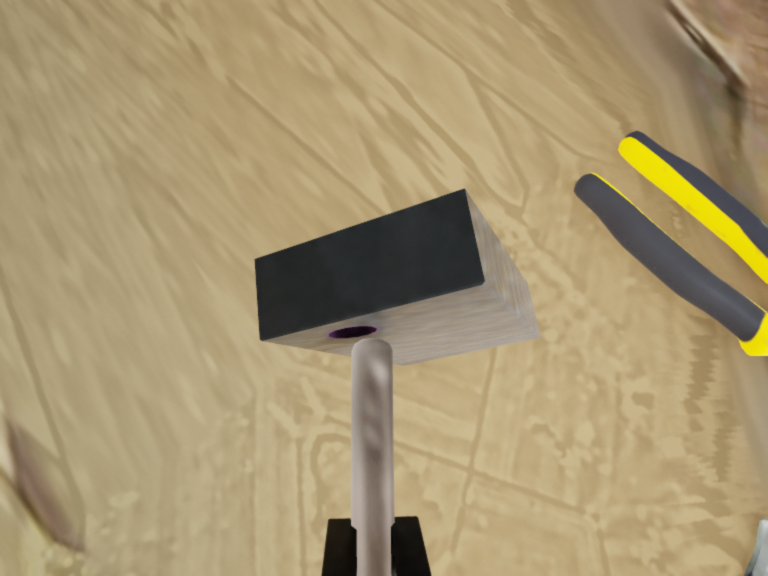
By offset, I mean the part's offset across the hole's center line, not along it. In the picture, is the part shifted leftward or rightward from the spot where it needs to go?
It's shifted rightward.
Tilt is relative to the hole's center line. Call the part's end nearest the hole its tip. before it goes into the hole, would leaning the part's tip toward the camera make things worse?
yes
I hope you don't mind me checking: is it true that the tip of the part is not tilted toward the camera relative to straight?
No
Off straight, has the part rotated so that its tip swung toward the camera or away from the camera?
Toward the camera
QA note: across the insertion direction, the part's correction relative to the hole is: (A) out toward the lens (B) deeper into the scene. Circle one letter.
A
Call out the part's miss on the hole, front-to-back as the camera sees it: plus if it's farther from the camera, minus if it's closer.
+2.1 mm
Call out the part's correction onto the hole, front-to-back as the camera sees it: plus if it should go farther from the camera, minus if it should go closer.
-2.1 mm
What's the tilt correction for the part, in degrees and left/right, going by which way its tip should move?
7° left
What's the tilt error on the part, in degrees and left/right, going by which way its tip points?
7° right
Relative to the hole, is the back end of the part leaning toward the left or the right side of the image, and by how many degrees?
Toward the left side, 7 degrees
